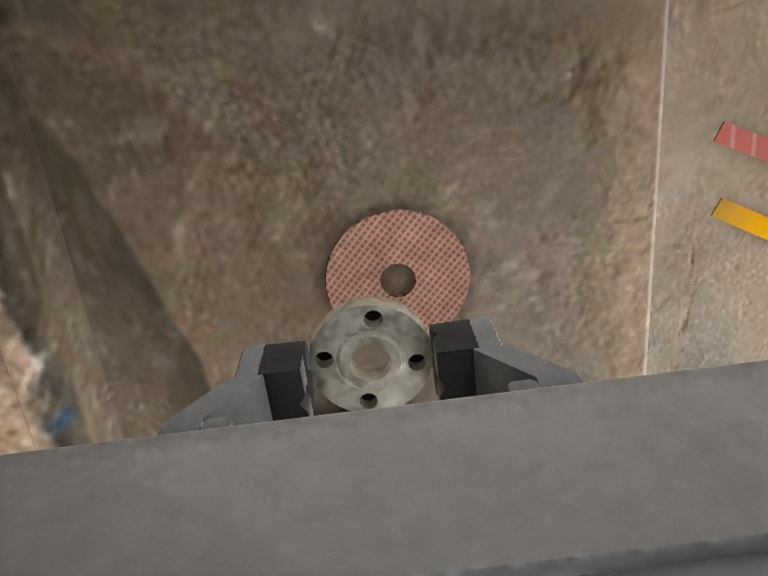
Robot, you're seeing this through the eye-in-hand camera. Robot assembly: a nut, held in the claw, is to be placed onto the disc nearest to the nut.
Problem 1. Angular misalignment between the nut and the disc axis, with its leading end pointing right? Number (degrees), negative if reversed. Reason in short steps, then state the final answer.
Leading end at [370, 351]
10 mm back along its center line: [371, 371]
If it were straight, that would be at [371, 371]
The difference has a component of 0.0 px left
At about 4.26 px/mm, that's 0.0 / 4.26 = 0.0 mm
Its rear end leans asin(0.0 / 10) = 0° that way
Answer: 0

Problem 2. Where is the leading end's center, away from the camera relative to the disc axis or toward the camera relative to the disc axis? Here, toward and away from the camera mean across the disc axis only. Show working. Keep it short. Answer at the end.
Leading end at [370, 351], disc at [397, 280]
Gap along the axis ≈ 124.1 mm
Pushed straight on, it lands at [361, 212]
Its miss has a component of 72.4 px toward the camera
Scale that way ≈ 2.2 px/mm
Offset = 72.4 / 2.2 = 32.9 mm
Answer: Toward

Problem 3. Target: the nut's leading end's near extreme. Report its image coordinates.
[362, 296]

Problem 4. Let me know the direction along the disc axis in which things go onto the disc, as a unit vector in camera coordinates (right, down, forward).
[-0.05, -0.38, 0.92]

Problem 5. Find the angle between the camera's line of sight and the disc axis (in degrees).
22°

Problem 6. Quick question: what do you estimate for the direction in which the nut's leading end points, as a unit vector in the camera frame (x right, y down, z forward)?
[-0.05, -0.39, 0.92]

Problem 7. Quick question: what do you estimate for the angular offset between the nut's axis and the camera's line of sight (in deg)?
28°

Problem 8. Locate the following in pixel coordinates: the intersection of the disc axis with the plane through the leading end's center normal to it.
[429, 453]
